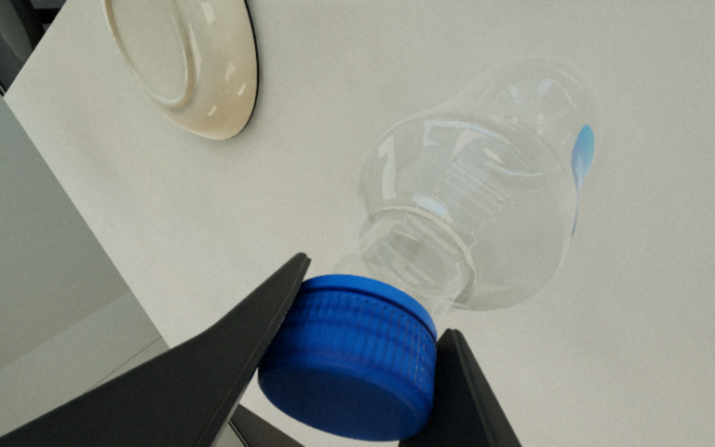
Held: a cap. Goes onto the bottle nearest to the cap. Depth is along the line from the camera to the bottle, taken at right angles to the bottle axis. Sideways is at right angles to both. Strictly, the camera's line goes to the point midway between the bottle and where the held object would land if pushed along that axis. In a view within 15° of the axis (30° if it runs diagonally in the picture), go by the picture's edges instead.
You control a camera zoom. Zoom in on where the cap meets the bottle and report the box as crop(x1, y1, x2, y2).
crop(250, 200, 490, 440)
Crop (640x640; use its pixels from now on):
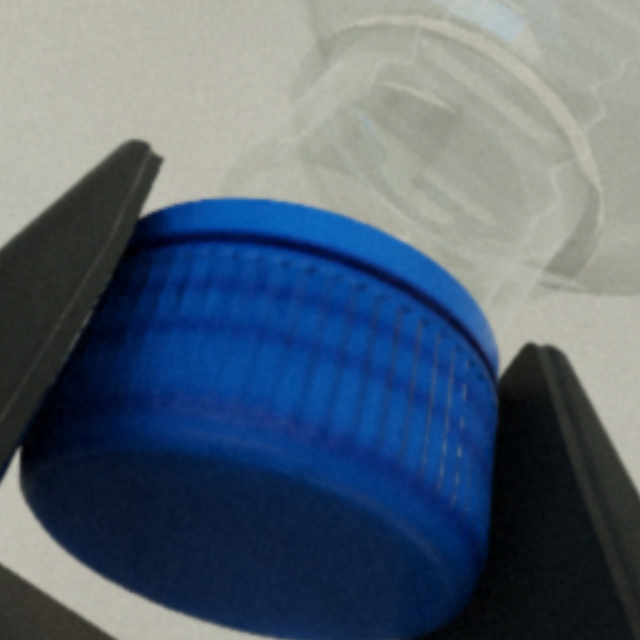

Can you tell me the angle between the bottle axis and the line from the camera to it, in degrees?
55°

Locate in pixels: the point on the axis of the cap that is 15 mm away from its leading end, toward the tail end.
(241, 531)

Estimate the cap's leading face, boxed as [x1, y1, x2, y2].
[92, 196, 499, 443]

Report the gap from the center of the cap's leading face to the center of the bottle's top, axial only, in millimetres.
8 mm

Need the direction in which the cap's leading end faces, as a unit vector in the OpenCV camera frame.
[0.21, -0.64, 0.74]

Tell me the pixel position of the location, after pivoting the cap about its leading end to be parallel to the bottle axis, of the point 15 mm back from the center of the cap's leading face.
(161, 487)

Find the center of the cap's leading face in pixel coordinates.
(288, 335)

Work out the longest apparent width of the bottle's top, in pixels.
326 px

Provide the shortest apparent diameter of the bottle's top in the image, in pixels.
188 px
